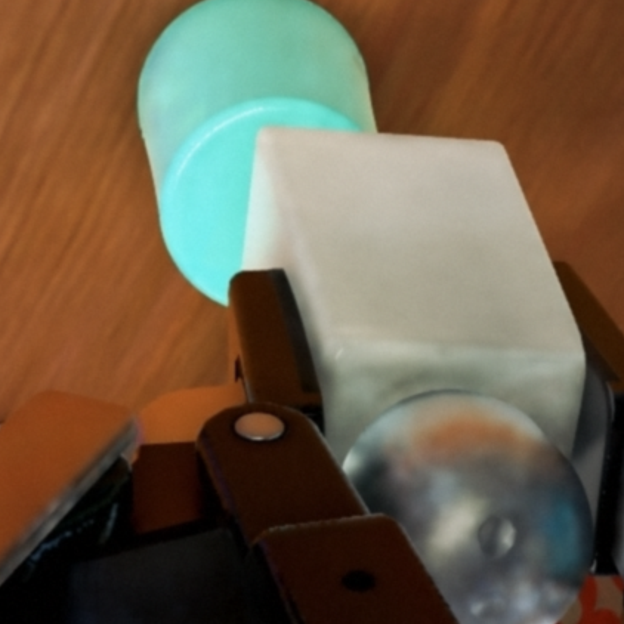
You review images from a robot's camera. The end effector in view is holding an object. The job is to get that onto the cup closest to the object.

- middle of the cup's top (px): [277, 213]
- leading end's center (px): [363, 242]
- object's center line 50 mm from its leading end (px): [429, 433]
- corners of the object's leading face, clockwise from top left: [257, 121], [504, 139], [462, 354], [232, 339]
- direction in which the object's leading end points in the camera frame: [0.00, -0.41, 0.91]
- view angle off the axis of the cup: 21°
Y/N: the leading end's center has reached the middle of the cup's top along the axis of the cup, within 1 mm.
no
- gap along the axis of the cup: 26 mm
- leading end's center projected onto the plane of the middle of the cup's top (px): [342, 185]
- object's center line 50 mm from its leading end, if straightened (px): [426, 408]
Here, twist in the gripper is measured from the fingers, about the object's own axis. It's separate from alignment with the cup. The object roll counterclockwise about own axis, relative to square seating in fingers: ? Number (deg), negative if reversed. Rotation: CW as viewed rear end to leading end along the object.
-6
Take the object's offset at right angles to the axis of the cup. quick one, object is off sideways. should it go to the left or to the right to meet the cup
to the left
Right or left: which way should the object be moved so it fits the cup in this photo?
left
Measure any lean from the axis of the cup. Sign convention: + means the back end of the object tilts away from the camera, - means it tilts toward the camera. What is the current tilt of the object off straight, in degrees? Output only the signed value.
+4
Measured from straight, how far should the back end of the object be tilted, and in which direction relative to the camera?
4°, toward the camera
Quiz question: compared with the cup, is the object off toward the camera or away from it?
Toward it
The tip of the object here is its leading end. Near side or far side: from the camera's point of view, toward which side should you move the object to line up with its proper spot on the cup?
Far side
